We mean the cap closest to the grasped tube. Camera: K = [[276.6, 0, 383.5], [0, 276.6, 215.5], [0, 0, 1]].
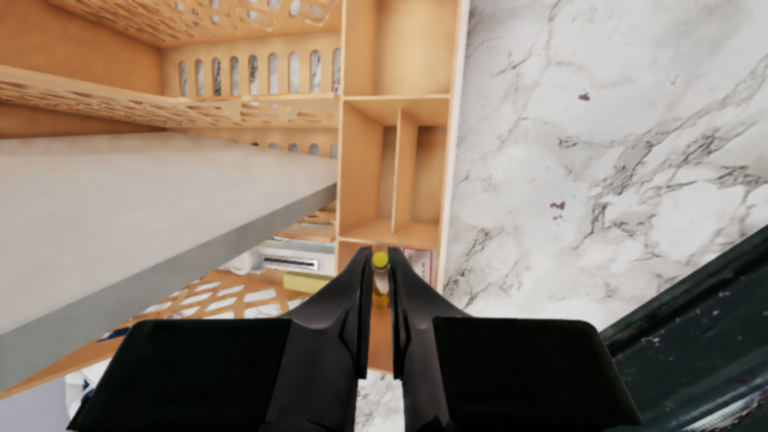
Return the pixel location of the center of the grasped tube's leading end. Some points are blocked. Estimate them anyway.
[383, 288]
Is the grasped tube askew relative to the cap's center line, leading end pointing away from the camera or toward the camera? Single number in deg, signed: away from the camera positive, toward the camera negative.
+14
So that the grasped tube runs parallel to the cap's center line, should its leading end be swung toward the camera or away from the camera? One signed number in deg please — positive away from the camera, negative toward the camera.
-14
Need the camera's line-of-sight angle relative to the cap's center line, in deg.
21°
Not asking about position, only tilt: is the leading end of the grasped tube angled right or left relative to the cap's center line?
right
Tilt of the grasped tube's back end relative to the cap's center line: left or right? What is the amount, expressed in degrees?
left, 2°
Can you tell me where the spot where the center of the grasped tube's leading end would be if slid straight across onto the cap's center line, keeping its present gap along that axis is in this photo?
[380, 289]
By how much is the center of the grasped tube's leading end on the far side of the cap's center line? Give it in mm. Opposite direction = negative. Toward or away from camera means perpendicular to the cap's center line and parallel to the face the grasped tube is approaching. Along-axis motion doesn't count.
+1
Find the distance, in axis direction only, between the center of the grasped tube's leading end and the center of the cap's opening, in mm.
5 mm
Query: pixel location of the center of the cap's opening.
[380, 291]
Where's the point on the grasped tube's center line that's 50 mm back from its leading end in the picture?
[382, 277]
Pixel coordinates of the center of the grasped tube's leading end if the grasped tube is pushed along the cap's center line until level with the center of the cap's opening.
[383, 291]
